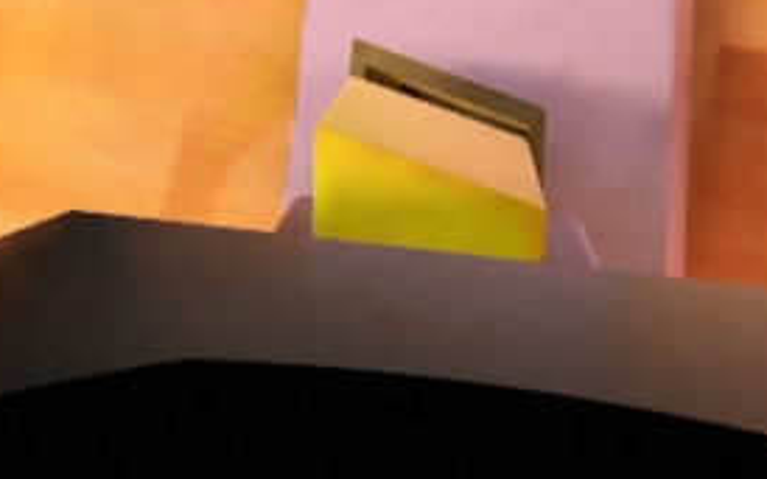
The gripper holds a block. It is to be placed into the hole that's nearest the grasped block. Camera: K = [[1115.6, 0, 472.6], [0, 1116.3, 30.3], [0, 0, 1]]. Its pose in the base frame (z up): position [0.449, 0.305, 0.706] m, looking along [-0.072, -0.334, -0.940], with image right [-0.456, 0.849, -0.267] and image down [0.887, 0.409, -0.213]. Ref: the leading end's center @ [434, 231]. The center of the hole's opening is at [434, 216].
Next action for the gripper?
Swing the block's tail end 16° toward the top of the picture and 19° to the far side, pivoting on its leading end. Move the block 2.3 mm toward the top of the picture and 4.0 mm to the far side. Then slide it straight in.
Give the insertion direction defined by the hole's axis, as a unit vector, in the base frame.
[0.00, 0.00, -1.00]
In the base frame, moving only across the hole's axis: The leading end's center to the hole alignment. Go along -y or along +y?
-y
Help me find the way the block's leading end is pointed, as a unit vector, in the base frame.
[-0.16, -0.38, -0.91]
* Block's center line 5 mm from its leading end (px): [434, 241]
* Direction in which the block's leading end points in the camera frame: [-0.01, -0.11, 0.99]
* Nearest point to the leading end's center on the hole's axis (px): [412, 212]
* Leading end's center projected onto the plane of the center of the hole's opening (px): [455, 235]
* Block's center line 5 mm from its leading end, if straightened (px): [424, 230]
